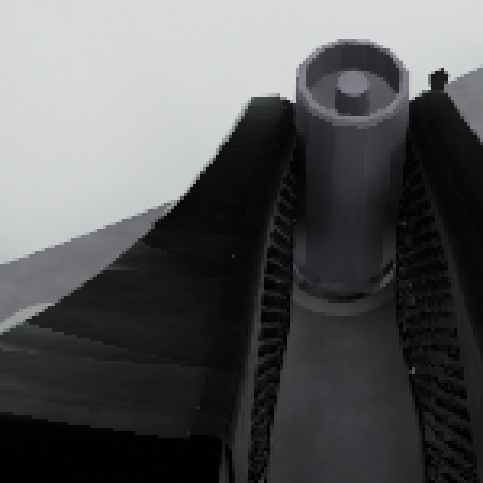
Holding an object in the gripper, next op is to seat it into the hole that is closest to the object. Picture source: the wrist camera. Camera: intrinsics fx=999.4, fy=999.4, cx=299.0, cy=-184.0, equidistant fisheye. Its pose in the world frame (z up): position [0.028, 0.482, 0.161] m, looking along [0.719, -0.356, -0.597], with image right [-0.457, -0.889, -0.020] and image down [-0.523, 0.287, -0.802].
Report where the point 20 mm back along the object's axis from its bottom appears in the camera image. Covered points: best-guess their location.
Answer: [348, 165]

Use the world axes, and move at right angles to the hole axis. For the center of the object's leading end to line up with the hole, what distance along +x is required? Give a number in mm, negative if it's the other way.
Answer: 2.2

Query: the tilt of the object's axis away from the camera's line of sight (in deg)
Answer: 30

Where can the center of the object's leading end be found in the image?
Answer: [343, 247]

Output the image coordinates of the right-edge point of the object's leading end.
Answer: [399, 248]

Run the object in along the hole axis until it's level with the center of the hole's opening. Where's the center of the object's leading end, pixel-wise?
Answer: [343, 264]

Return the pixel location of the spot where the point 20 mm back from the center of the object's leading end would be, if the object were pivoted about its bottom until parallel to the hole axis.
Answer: [346, 168]

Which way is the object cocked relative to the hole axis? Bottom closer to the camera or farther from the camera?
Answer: Closer

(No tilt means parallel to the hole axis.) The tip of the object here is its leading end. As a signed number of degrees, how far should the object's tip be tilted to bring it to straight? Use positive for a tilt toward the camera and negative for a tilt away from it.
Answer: -2°

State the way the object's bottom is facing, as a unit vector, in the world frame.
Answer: [-0.02, 0.03, -1.00]

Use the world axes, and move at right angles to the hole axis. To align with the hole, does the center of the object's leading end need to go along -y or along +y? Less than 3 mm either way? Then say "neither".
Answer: neither

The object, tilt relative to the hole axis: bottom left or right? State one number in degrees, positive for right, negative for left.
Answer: -1

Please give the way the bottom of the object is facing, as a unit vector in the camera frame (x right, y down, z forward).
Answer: [0.01, 0.82, 0.57]

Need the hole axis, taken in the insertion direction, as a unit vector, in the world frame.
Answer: [0.00, 0.00, -1.00]

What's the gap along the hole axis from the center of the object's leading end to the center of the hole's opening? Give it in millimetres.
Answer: 5.0 mm

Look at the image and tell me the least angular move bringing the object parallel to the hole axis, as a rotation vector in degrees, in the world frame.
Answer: [-1, -1, 0]

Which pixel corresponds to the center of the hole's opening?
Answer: [341, 250]

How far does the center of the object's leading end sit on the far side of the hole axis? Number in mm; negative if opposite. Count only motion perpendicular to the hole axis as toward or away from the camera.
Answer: -2.3

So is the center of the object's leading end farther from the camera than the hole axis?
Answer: No

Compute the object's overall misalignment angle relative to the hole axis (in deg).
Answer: 2
